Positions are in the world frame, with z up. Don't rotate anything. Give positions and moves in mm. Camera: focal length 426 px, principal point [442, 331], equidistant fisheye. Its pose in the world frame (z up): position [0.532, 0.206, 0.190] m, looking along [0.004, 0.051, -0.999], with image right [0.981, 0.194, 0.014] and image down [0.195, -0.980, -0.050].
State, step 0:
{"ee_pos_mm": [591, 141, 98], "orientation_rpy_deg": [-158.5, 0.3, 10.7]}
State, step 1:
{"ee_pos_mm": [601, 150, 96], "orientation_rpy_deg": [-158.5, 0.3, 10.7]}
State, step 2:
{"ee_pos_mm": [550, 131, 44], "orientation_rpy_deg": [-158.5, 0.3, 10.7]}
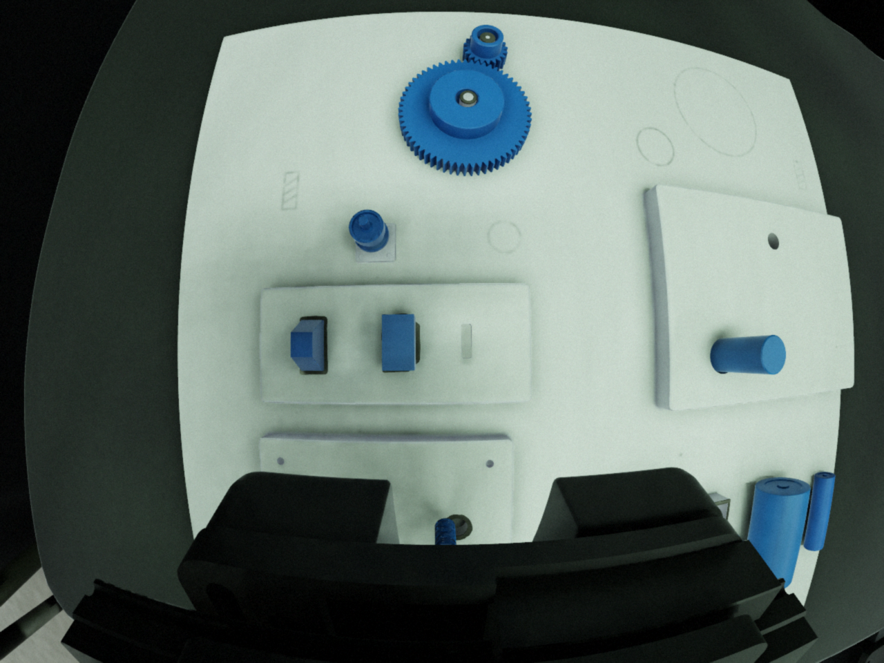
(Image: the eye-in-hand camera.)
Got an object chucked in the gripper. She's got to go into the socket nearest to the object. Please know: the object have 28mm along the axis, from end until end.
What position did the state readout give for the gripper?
[550, 131, 44]
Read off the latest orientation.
[-158.5, 0.3, 10.7]
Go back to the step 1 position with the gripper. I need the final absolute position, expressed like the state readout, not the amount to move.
[601, 150, 96]
